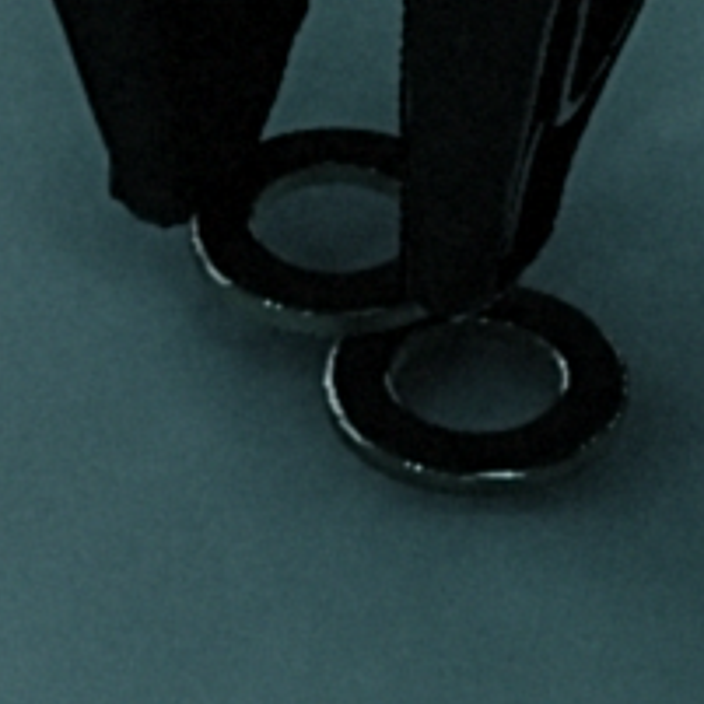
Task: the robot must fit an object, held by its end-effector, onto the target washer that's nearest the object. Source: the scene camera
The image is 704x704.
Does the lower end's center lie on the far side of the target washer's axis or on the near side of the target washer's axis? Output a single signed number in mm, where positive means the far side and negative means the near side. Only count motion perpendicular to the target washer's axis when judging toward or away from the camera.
10.2
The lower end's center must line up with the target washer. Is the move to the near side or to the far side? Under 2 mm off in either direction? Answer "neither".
Near side
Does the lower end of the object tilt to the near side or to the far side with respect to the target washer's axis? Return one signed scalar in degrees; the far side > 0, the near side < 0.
3
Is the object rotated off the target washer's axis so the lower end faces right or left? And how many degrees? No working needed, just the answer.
1° left
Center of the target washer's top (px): [476, 371]
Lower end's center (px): [335, 237]
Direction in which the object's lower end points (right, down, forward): [0.04, 0.71, 0.71]
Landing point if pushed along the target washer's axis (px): [335, 271]
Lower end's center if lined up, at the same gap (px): [477, 336]
